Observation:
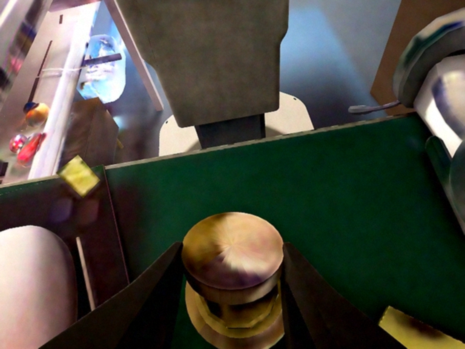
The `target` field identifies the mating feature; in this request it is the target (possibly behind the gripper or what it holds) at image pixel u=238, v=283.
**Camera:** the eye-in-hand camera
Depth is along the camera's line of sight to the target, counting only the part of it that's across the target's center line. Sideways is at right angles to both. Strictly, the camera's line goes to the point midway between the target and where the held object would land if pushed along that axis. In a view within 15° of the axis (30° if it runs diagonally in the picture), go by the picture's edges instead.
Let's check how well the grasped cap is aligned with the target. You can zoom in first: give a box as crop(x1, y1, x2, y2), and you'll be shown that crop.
crop(140, 149, 340, 349)
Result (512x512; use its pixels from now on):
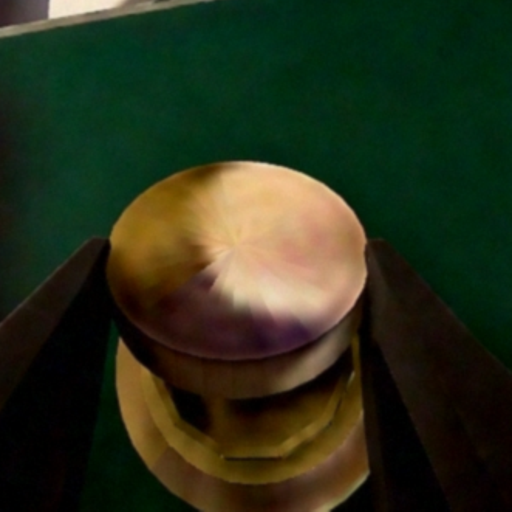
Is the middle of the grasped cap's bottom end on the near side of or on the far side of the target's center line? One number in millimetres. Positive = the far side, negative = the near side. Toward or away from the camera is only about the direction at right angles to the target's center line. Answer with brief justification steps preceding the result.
Leading end at [237, 283], target at [250, 343]
Gap along the axis ≈ 10.4 mm
Pushed straight on, it lands at [245, 301]
Its miss has a component of 39.3 px to the far side
Scale that way ≈ 6.03 px/mm
Offset = 39.3 / 6.03 = 6.5 mm
Answer: 6.5
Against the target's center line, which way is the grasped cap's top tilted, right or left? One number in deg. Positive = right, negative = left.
15
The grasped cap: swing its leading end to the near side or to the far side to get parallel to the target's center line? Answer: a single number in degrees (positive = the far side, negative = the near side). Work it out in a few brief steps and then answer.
Leading end at [237, 283]
10 mm back along its center line: [236, 238]
If it were straight, that would be at [229, 263]
The difference has a component of 21.7 px to the far side
At about 6.42 px/mm, that's 21.7 / 6.42 = 3.4 mm
Its top leans asin(3.4 / 10) = 20° that way, so its leading end points to the near side
Answer: 20
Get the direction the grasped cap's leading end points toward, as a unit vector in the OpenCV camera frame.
[0.02, 0.85, 0.53]
